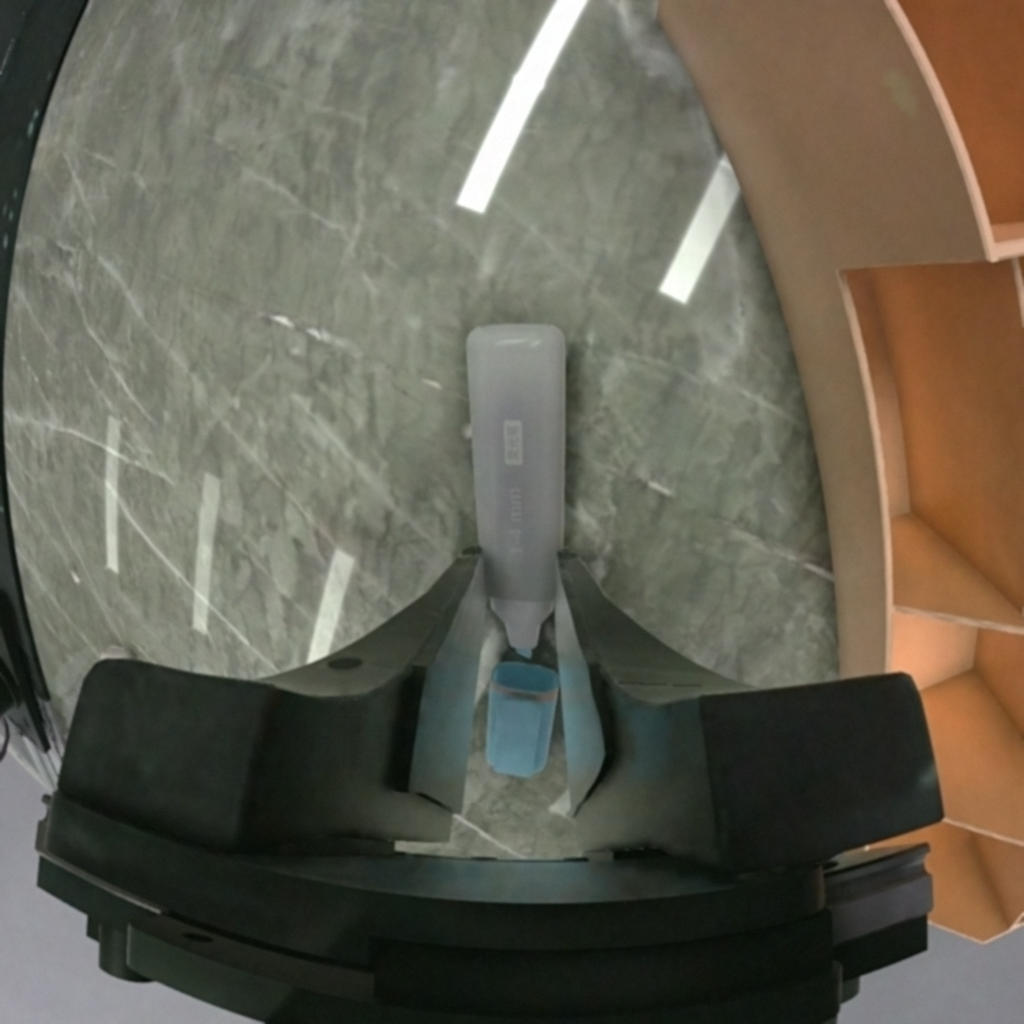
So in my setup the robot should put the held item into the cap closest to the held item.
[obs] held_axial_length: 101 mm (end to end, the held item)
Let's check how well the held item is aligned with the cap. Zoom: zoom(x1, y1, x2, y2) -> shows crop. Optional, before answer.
zoom(410, 540, 600, 730)
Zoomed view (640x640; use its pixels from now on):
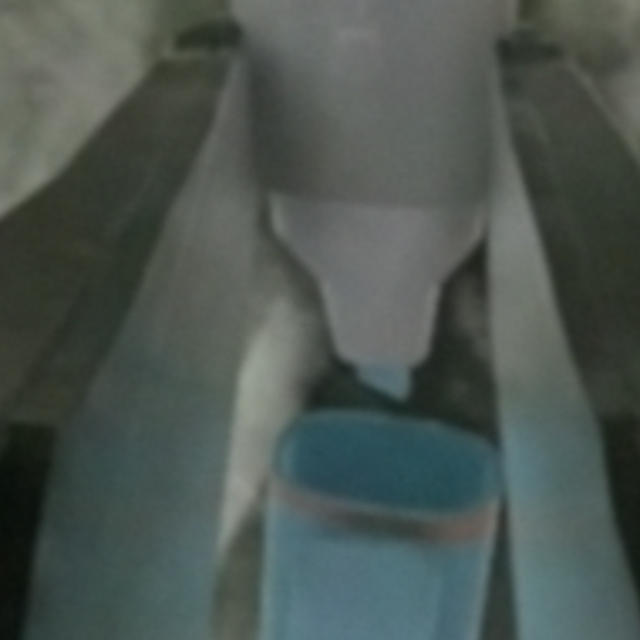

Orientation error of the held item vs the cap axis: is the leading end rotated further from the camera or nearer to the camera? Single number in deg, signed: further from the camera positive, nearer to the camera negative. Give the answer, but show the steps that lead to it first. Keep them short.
Leading end at [392, 391]
30 mm back along its center line: [387, 136]
If it were straight, that would be at [419, 122]
The difference has a component of 14.8 px nearer to the camera
At about 5.77 px/mm, that's 14.8 / 5.77 = 2.6 mm
Its rear end leans asin(2.6 / 30) = 5° that way, so its leading end points further from the camera
Final answer: 5

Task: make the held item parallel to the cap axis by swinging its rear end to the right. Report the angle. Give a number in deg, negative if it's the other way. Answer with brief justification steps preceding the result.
Leading end at [392, 391]
30 mm back along its center line: [387, 136]
If it were straight, that would be at [419, 122]
The difference has a component of 30.1 px to the left
At about 11.59 px/mm, that's 30.1 / 11.59 = 2.6 mm
Its rear end leans asin(2.6 / 30) = 5° that way, so its leading end points to the right
Final answer: 5

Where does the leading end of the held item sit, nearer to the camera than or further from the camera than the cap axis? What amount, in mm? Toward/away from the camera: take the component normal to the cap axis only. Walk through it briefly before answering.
Leading end at [392, 391], cap at [387, 463]
Gap along the axis ≈ 11.2 mm
Pushed straight in, it lands at [383, 478]
Its miss has a component of 15.6 px nearer to the camera
Scale that way ≈ 6.49 px/mm
Offset = 15.6 / 6.49 = 2.4 mm
Final answer: Nearer, 2.4 mm

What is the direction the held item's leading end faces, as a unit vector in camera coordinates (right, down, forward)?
[0.03, 0.89, 0.46]

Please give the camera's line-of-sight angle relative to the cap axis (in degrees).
49°

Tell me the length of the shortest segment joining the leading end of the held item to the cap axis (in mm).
2.4 mm
